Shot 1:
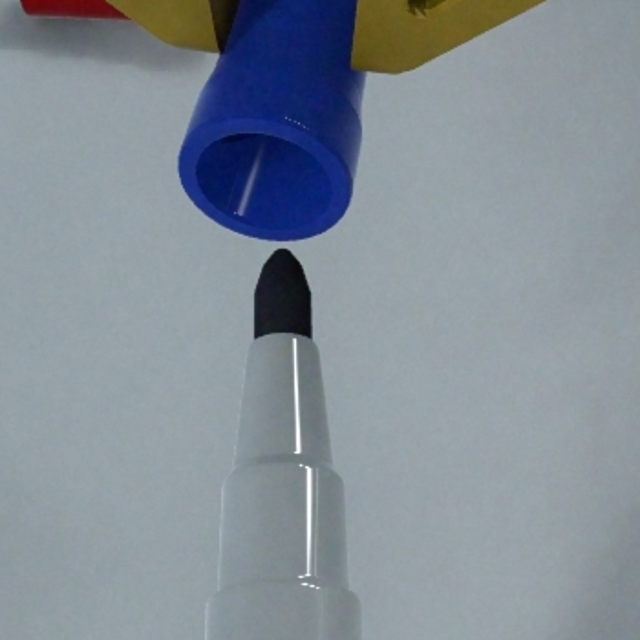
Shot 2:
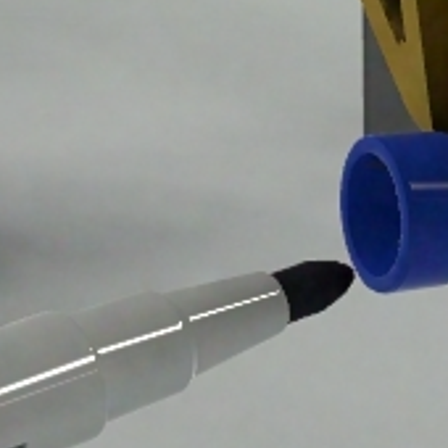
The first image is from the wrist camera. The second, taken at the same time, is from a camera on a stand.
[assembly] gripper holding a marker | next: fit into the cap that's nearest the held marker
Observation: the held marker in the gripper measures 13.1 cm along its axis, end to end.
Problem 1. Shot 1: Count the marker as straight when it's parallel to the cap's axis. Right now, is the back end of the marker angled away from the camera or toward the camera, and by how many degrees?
Away from the camera, 6 degrees

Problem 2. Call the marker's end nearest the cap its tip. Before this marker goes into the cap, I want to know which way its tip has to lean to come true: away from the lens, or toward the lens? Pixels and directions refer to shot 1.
Away from the lens

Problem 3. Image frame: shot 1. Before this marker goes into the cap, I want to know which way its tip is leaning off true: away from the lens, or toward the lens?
Toward the lens

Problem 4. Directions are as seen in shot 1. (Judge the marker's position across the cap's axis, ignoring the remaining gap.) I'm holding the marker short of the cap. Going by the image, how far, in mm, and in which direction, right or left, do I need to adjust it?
2.7 mm, left

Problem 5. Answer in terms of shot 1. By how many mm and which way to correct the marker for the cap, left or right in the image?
2.7 mm left

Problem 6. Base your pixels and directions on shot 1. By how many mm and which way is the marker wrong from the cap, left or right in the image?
2.7 mm right

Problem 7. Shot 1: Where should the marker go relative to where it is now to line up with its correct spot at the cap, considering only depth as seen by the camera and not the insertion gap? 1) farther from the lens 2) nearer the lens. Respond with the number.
2

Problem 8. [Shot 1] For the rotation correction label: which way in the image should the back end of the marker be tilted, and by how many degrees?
Left, 12°

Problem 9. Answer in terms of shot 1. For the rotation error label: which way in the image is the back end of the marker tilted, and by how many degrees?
Right, 12°

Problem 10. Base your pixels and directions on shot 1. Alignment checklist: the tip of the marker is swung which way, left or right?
left
